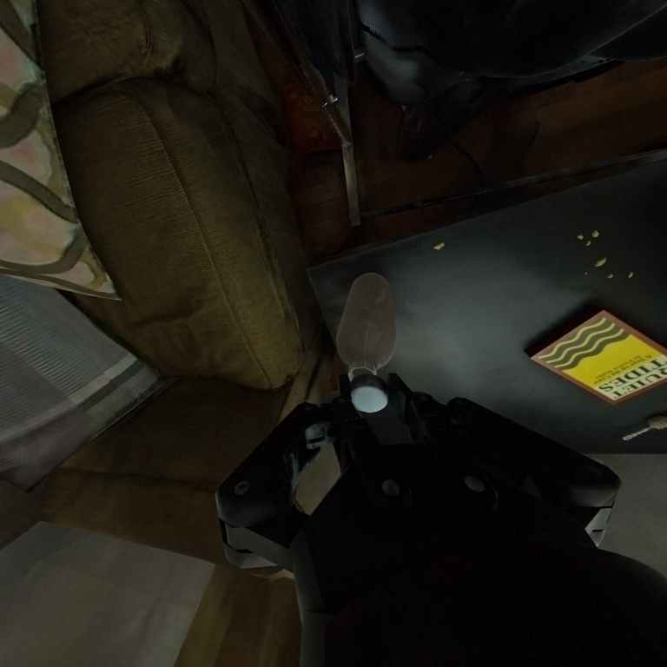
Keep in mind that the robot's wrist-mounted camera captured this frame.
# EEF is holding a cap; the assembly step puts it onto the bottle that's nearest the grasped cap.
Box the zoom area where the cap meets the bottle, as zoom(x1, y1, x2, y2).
zoom(320, 320, 420, 420)
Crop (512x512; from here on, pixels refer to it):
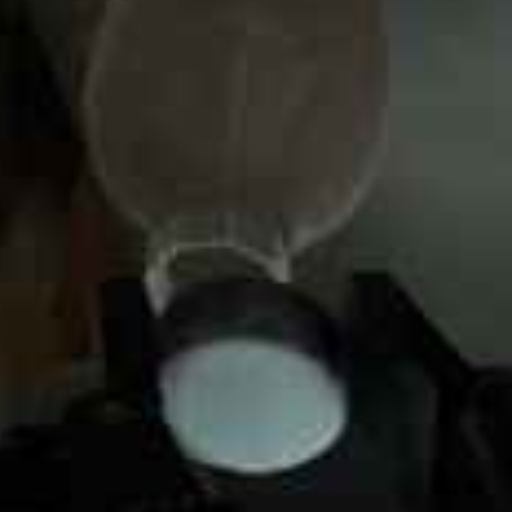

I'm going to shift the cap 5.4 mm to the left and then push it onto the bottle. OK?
No. Tilt the cap's tail end 3° away from the viewer, pivoting on its leading end. Then make that move, and slide it straight on.
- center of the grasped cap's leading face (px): (246, 345)
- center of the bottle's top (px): (216, 292)
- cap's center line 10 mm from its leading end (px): (244, 393)
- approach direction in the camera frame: [0.17, -0.54, 0.82]
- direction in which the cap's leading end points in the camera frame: [0.17, -0.51, 0.85]
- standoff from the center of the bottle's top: 11.6 mm
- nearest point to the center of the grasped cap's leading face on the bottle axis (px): (212, 344)
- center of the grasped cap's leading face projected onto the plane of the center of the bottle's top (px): (248, 293)
